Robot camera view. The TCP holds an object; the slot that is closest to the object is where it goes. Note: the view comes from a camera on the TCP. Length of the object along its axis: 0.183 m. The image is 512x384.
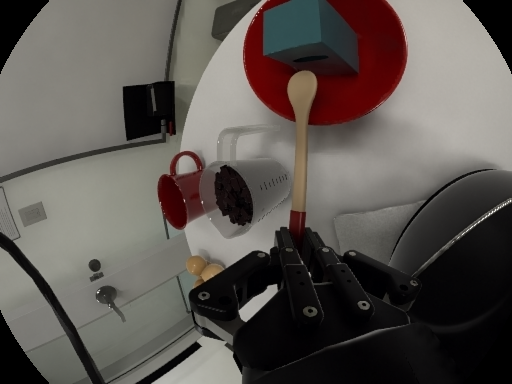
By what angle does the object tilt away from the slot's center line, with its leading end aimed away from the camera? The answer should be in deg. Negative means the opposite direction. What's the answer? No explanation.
13
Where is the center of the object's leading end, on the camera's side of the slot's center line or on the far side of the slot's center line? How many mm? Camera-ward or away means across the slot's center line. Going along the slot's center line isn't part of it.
Hard to tell from this view: somewhere between 1.0 mm to the camera's side and 10.0 mm to the far side. A closer look or another angle would help.
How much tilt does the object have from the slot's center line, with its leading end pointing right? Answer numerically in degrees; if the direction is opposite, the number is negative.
-2
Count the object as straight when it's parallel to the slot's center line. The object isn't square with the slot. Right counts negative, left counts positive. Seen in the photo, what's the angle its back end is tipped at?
-2°
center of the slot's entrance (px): [309, 58]
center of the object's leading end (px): [301, 71]
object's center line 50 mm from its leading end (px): [302, 125]
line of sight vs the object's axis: 61°
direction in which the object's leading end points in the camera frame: [0.04, -0.99, -0.12]
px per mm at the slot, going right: 1.2
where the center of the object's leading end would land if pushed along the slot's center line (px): [301, 60]
